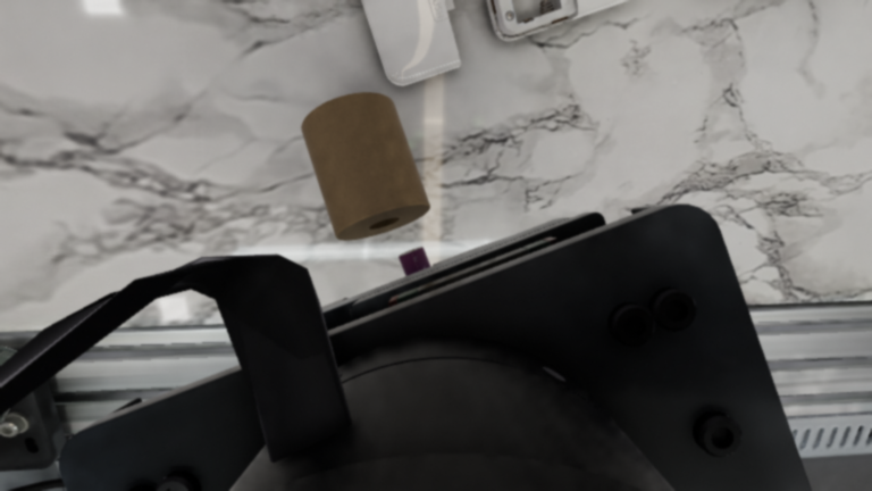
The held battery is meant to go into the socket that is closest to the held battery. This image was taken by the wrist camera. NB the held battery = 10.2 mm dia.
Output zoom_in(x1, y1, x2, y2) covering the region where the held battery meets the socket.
zoom_in(330, 190, 450, 310)
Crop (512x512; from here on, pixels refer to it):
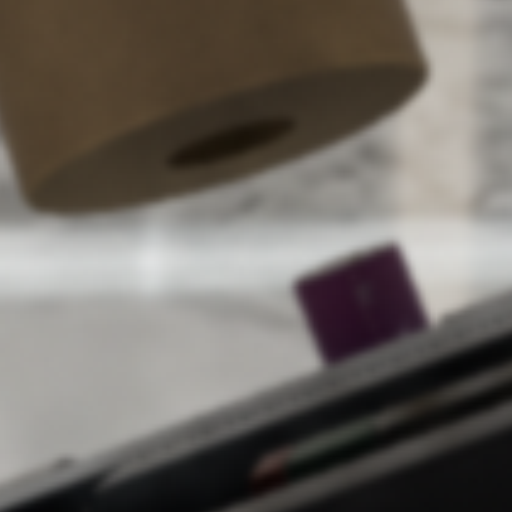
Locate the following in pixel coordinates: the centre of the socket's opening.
(231, 143)
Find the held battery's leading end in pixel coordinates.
(342, 257)
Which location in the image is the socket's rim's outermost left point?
(167, 164)
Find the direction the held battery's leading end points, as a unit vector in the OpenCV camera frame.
[-0.36, -0.93, -0.08]
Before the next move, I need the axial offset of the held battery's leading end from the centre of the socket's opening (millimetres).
13.3 mm
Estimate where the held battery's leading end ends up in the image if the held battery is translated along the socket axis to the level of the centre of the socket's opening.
(294, 118)
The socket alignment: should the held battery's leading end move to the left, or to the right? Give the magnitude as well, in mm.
left, 6.0 mm
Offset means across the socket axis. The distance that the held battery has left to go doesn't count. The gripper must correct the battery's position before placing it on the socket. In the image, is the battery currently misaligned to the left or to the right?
To the right
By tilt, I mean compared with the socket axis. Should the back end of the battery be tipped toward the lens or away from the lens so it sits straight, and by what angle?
Toward the lens, 11°
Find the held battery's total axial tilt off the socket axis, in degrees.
11°
